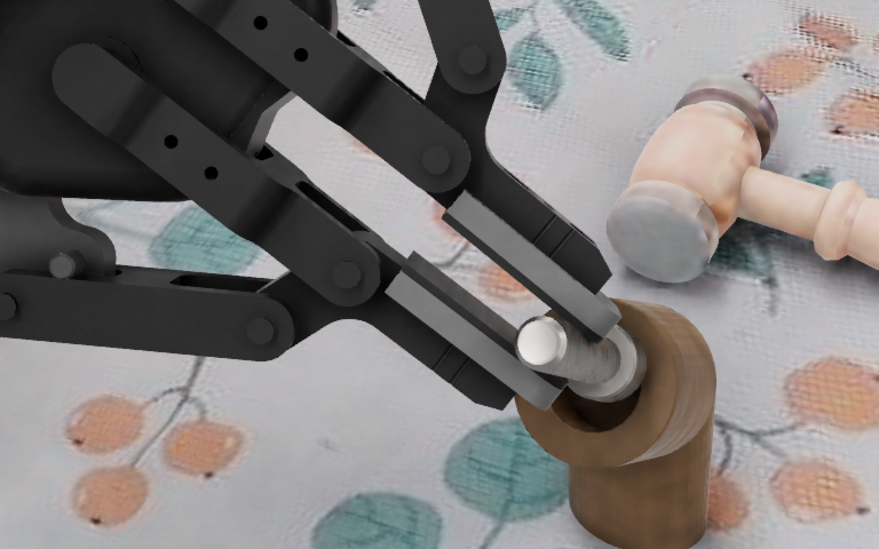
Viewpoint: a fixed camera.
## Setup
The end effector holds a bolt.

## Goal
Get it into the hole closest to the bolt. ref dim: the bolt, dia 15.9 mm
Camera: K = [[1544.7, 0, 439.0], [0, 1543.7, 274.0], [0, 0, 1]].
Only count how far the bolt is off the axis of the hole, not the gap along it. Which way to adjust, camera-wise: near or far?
Far.
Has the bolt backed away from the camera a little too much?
No
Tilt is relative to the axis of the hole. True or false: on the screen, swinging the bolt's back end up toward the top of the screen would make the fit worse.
True
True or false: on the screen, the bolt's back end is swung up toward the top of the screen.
True
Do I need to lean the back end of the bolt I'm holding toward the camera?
No.
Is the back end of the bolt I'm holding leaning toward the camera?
Yes.
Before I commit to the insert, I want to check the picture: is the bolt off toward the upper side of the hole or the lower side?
It's off toward the upper side in the picture.
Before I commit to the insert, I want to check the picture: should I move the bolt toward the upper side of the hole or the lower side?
Move it toward the lower side in the picture.
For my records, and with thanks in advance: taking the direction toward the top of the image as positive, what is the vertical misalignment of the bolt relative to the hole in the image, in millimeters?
+3.8 mm
